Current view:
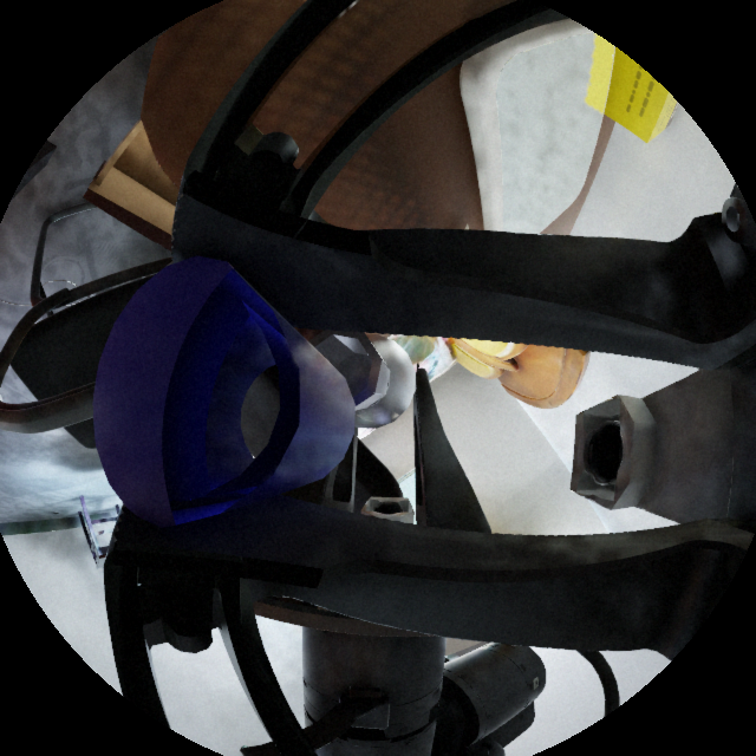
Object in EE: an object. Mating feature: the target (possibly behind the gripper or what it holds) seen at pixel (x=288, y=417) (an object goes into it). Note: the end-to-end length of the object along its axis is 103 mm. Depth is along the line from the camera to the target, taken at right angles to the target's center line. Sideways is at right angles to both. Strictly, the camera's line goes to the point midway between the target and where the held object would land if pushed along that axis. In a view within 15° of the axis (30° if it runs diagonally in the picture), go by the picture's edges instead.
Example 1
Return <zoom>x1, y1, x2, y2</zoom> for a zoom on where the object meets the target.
<zoom>140, 190, 500, 550</zoom>
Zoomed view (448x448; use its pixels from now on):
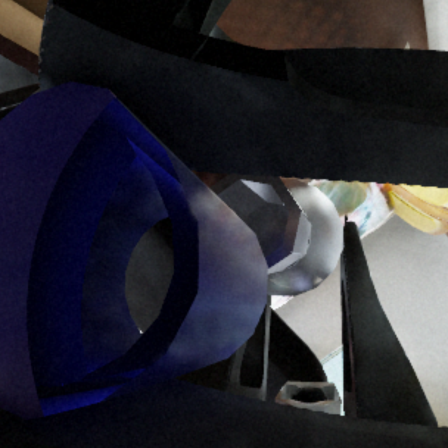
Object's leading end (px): (246, 221)
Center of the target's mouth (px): (184, 282)
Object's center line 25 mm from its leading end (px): (279, 234)
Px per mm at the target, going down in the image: 9.5
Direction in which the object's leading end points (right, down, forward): [-0.12, -0.07, -0.99]
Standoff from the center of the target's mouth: 7.2 mm
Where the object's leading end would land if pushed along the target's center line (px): (228, 204)
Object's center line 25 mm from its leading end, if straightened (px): (279, 253)
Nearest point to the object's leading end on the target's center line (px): (208, 287)
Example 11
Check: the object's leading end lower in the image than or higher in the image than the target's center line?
Higher
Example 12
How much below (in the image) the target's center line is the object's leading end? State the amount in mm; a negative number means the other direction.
-9.4
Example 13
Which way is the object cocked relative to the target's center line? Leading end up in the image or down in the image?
Down
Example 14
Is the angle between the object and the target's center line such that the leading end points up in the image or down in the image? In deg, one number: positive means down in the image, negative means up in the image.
+7.7
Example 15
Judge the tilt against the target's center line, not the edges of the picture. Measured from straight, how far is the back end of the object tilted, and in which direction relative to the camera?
4.0°, away from the camera
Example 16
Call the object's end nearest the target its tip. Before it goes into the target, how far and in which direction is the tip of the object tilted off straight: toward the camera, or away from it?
4.0° toward the camera
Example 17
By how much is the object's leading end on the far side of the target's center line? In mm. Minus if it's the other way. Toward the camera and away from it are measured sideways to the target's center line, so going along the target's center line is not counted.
-0.4
